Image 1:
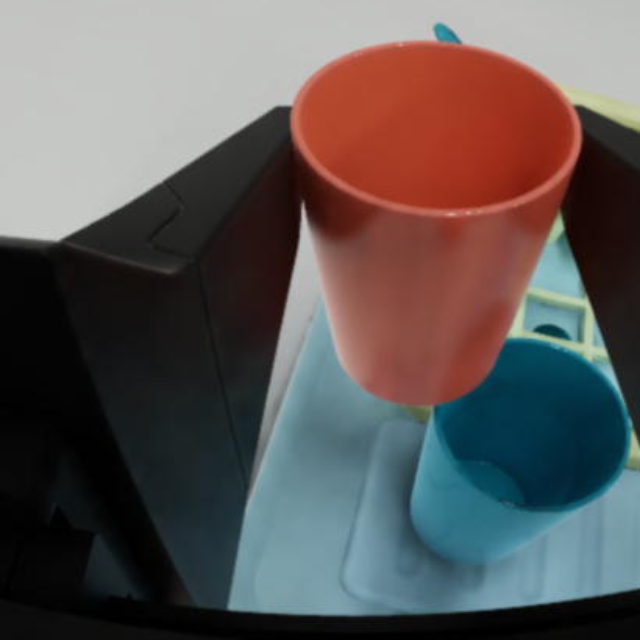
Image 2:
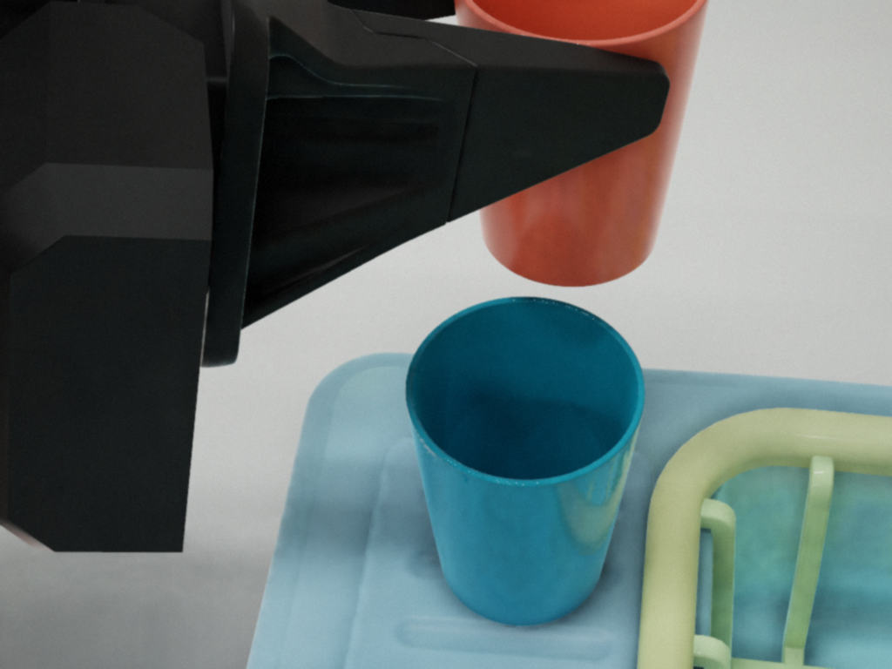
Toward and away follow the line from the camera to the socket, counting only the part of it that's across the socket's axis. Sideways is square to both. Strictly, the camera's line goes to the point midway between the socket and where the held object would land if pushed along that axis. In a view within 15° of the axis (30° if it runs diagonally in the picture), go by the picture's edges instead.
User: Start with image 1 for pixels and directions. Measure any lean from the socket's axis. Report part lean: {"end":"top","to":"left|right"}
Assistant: {"end":"top","to":"left"}

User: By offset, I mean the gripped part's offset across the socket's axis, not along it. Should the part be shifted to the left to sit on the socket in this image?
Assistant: No

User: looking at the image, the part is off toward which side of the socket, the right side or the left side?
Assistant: the left side

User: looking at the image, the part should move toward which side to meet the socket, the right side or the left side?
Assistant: the right side
